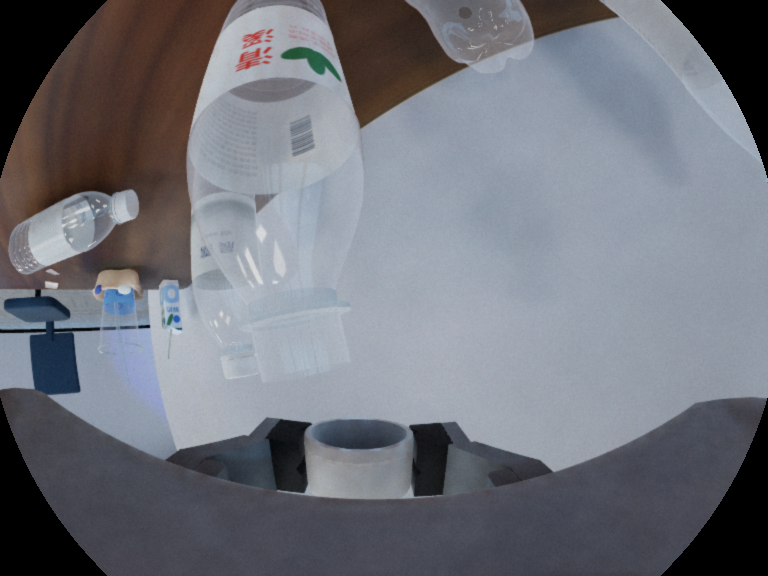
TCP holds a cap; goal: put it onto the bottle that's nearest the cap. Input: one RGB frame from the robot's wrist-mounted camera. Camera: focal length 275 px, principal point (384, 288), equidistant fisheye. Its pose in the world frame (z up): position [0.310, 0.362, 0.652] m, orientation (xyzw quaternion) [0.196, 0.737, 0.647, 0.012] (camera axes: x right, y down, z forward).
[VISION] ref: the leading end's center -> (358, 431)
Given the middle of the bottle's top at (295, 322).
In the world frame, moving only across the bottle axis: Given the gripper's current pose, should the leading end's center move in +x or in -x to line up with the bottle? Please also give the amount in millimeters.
9 mm +x
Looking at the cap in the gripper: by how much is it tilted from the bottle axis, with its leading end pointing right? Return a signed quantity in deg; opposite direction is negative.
14.2
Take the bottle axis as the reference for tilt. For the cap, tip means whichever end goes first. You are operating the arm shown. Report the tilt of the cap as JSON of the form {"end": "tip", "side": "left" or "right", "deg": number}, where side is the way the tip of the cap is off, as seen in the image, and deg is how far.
{"end": "tip", "side": "right", "deg": 14.2}
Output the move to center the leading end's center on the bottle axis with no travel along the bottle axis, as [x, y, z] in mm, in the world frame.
[9.4, -3.8, 0.0]
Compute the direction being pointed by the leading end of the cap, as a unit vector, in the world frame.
[-0.22, 0.11, -0.97]
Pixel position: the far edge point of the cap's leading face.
(352, 417)
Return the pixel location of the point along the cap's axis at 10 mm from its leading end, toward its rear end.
(359, 462)
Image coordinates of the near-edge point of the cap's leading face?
(368, 452)
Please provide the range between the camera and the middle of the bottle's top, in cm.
8.0 cm
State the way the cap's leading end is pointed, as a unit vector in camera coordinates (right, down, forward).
[0.01, -0.98, 0.20]
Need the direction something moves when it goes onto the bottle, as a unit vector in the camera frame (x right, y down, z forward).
[-0.24, -0.96, 0.16]
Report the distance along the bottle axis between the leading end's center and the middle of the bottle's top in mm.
35 mm
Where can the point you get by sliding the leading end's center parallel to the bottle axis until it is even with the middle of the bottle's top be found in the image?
(329, 314)
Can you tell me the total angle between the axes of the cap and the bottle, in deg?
14.3
